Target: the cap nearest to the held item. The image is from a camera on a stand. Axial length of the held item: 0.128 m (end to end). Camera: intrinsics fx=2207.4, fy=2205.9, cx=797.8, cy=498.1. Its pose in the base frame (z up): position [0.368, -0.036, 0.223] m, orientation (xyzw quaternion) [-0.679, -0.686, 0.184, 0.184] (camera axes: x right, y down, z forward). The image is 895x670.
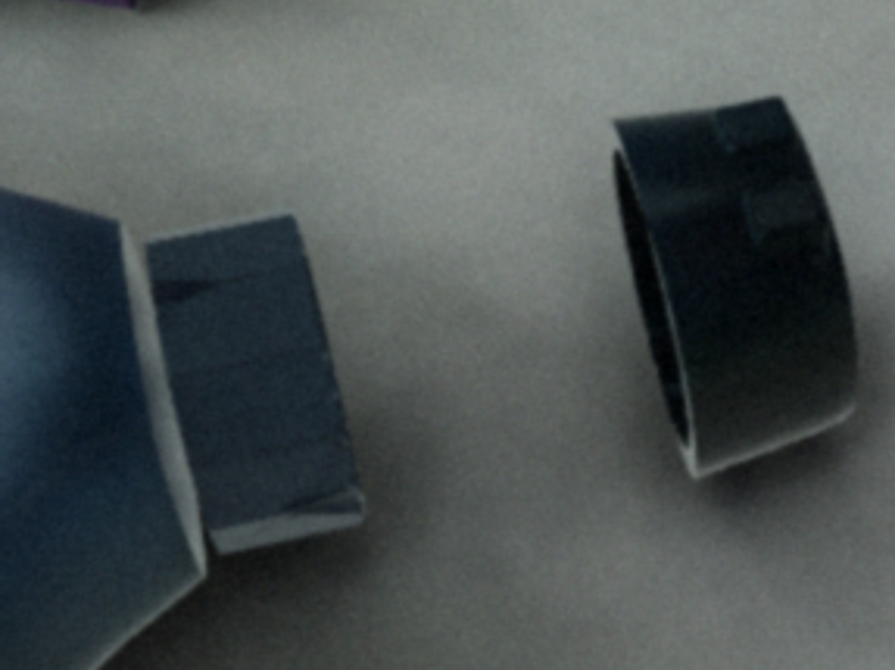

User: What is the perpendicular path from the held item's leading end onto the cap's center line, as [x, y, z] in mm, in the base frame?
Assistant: [-0.1, 0.0, -2.0]

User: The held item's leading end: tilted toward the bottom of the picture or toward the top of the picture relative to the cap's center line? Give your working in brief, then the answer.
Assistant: Leading end at (332, 364)
30 mm back along its center line: (52, 420)
If it were straight, that would be at (56, 428)
The difference has a component of 8.8 px toward the top of the picture
At about 9.38 px/mm, that's 8.8 / 9.38 = 0.9 mm
Its rear end leans asin(0.9 / 30) = 2° that way, so its leading end points toward the bottom of the picture
Final answer: down

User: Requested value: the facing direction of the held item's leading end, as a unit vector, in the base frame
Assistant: [-0.28, 0.96, -0.04]

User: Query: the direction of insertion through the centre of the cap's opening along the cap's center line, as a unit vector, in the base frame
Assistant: [-0.28, 0.96, 0.01]

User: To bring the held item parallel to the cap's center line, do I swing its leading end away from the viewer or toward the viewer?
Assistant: toward

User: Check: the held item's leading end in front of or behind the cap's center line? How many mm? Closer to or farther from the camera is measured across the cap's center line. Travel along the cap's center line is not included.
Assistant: Hard to tell from this view: somewhere between 11.0 mm in front and 6.0 mm behind. I'd look again from closer, or from another side.

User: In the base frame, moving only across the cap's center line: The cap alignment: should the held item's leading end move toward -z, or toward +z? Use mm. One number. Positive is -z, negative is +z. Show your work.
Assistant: Move toward the bottom of the picture ≈ 1.0 mm, along [0.78, 0.24, -0.58]
Move away from the viewer ≈ 1.7 mm, along [-0.56, -0.15, -0.82]
z: 1.0 × -0.58 + 1.7 × -0.82 = -2.0 mm
Final answer: 2.0

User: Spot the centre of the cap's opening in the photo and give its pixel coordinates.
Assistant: (651, 299)

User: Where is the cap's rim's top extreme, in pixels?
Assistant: (614, 147)

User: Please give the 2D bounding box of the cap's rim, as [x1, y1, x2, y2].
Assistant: [614, 149, 690, 447]

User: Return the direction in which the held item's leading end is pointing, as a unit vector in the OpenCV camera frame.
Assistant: [0.96, -0.21, 0.18]

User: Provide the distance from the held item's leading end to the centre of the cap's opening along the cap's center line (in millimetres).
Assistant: 35.8 mm

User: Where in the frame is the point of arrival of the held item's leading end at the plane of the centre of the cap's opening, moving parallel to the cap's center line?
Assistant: (650, 290)
